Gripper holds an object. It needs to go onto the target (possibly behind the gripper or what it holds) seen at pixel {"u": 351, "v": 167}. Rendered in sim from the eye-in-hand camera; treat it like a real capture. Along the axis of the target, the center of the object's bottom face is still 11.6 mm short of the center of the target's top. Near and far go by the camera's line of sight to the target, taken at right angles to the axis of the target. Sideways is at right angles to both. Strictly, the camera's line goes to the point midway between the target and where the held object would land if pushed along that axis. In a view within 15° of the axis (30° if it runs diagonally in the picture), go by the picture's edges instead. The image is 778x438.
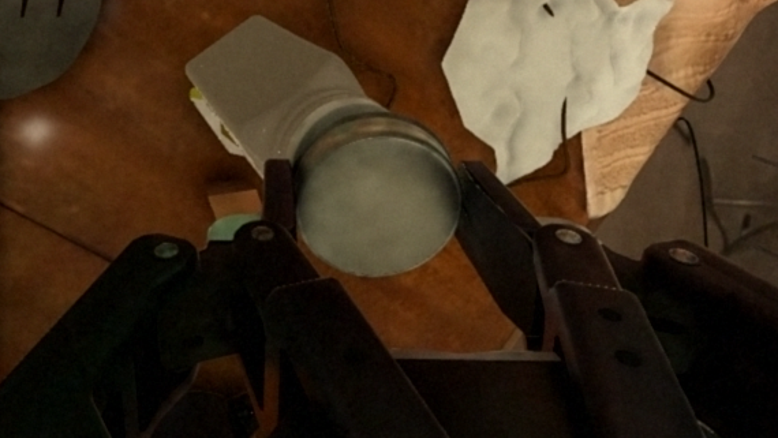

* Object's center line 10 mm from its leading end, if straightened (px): (391, 201)
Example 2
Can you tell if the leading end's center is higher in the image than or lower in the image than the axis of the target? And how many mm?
Lower, 0.3 mm
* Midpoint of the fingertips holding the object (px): (367, 188)
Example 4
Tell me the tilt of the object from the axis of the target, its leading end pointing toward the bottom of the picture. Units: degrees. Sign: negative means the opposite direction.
-19
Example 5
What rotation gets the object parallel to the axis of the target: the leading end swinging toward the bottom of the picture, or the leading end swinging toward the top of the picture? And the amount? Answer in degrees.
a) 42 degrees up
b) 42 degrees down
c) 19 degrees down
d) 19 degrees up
c
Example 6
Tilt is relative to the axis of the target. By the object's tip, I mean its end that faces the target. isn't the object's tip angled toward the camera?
no
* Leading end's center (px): (371, 184)
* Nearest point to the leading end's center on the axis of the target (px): (372, 184)
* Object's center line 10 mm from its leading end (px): (378, 206)
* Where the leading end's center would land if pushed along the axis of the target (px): (350, 167)
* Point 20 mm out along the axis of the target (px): (389, 198)
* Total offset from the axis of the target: 0.4 mm
